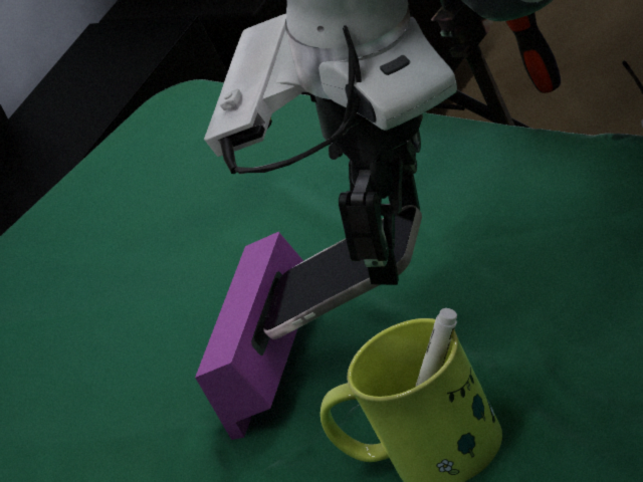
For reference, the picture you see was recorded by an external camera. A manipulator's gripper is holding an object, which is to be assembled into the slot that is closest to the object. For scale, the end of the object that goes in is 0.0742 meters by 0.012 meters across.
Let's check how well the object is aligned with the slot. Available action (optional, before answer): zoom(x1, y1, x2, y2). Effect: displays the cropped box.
zoom(180, 130, 470, 420)
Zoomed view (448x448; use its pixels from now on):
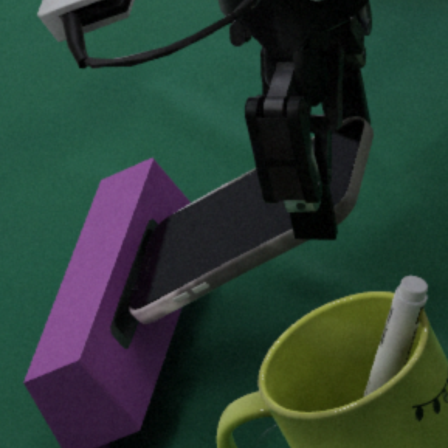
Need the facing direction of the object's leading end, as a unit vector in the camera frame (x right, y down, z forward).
[-0.73, 0.39, 0.56]
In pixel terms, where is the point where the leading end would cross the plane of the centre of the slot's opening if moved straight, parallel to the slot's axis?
(140, 278)
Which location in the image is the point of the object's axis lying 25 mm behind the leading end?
(180, 258)
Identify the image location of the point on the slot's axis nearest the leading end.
(144, 281)
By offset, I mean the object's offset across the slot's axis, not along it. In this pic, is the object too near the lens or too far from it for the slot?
Too far
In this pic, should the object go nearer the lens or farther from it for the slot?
Nearer
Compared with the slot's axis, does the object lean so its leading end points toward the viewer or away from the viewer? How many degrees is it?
3° away
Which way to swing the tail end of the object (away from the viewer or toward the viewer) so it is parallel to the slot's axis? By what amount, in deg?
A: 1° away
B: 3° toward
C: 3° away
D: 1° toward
C
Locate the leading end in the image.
(144, 276)
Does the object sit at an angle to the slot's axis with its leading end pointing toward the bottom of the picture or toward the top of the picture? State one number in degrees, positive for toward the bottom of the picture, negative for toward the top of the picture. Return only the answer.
4
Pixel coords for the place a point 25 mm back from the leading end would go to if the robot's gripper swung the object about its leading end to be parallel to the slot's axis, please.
(182, 261)
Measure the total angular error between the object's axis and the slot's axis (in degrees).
5
